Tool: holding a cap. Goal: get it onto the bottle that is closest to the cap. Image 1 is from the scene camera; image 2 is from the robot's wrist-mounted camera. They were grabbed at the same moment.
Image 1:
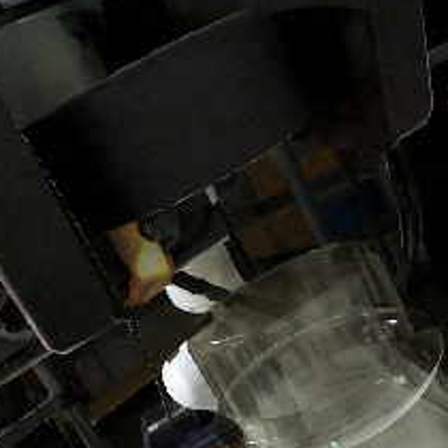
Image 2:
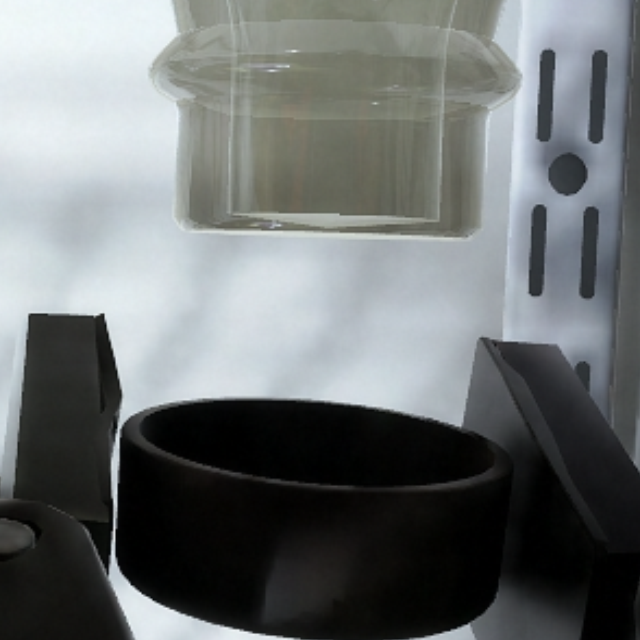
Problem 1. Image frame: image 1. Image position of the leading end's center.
(188, 172)
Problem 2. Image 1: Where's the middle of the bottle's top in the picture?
(274, 288)
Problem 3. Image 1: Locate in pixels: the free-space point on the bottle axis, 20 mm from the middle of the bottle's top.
(188, 123)
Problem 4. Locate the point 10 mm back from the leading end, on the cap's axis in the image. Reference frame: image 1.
(145, 86)
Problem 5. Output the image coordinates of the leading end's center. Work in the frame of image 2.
(315, 439)
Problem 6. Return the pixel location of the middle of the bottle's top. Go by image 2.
(325, 236)
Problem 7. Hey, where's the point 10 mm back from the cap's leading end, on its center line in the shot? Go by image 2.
(304, 563)
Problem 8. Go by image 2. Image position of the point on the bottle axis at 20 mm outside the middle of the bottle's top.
(314, 486)
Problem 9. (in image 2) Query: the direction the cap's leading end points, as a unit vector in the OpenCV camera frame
[0.06, -0.98, -0.20]
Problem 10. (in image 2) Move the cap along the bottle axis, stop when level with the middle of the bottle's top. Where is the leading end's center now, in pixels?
(324, 234)
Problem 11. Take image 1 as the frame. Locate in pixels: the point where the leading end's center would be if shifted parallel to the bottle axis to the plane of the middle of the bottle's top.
(251, 290)
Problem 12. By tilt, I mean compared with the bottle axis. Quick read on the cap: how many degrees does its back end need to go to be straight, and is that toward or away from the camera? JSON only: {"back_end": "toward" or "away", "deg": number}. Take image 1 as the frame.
{"back_end": "away", "deg": 8}
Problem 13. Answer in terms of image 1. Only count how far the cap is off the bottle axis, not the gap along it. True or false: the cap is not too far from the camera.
False
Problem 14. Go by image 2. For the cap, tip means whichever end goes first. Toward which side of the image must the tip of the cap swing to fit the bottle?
Left
